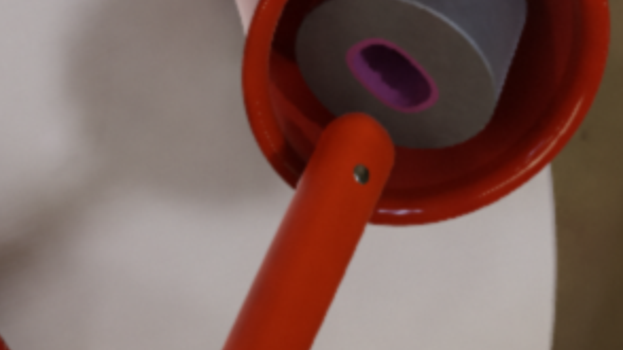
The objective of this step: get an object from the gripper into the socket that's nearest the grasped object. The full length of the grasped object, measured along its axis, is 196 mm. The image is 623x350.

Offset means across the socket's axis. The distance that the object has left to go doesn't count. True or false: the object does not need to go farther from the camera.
True
